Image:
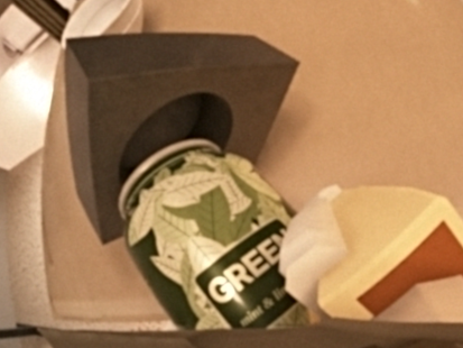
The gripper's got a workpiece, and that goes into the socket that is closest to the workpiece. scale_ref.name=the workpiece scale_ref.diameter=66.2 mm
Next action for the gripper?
Tilt the workpiece's back end 3.4° right, pivoting on its leading end. Move the workpiece 13.2 mm right and 4.4 mm away from the camera. Then guide it straight in.

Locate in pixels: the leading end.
(172, 185)

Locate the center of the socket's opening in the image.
(180, 152)

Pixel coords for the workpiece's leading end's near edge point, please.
(146, 158)

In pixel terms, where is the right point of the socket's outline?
(231, 110)

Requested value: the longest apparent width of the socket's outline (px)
136

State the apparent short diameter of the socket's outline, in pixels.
81

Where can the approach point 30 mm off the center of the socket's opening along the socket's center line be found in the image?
(218, 193)

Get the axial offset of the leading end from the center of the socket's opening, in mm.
13.8

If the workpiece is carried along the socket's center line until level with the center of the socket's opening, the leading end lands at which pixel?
(157, 166)

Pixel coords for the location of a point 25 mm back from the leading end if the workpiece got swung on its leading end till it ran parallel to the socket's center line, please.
(205, 224)
